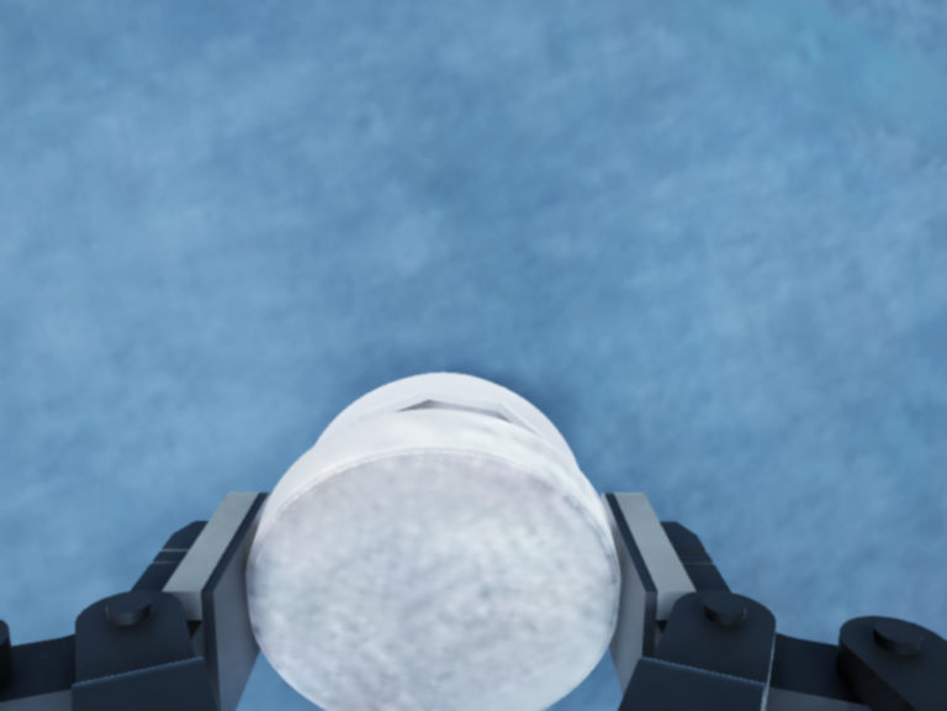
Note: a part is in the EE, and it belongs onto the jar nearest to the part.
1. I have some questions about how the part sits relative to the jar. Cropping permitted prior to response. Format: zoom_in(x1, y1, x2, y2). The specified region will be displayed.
zoom_in(140, 121, 730, 711)
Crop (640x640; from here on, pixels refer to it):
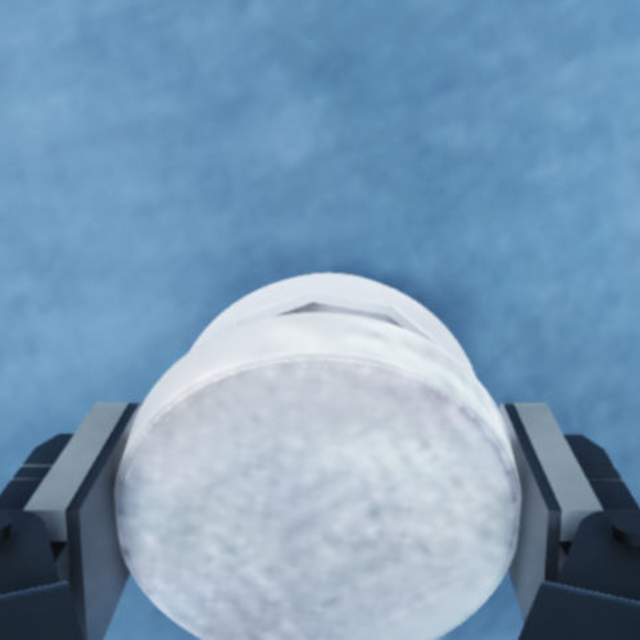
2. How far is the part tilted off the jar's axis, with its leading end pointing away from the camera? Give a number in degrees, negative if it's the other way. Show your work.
Leading end at x=320, y=473
10 mm back along its center line: x=318, y=520
If it were straight, that would be at x=318, y=496
The difference has a component of 25.9 px away from the camera
At about 7.05 px/mm, that's 25.9 / 7.05 = 3.7 mm
Its rear end leans asin(3.7 / 10) = 22° that way, so its leading end points toward the camera
So: -22
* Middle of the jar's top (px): x=326, y=446
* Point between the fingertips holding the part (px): x=322, y=468
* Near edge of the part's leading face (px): x=332, y=308
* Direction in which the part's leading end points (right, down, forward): [-0.01, -0.45, 0.89]
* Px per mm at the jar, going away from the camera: 6.0
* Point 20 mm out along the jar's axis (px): x=324, y=487
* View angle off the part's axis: 40°
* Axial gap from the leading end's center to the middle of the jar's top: 14.3 mm
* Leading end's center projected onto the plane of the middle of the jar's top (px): x=322, y=445
